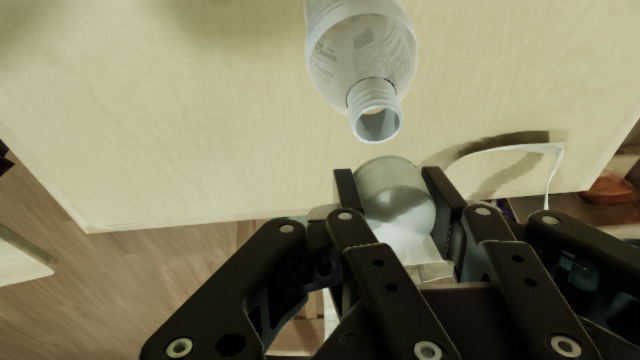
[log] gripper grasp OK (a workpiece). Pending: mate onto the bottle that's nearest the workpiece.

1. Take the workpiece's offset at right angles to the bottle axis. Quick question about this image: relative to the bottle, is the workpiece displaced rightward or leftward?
It's displaced leftward.

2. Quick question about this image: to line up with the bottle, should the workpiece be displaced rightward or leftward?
It should be displaced rightward.

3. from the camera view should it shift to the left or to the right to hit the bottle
to the right

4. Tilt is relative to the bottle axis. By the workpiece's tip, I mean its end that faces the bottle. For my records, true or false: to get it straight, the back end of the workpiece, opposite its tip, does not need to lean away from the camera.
False

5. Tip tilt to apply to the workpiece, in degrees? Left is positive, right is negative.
-4.1°

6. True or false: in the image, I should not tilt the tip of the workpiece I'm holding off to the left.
True
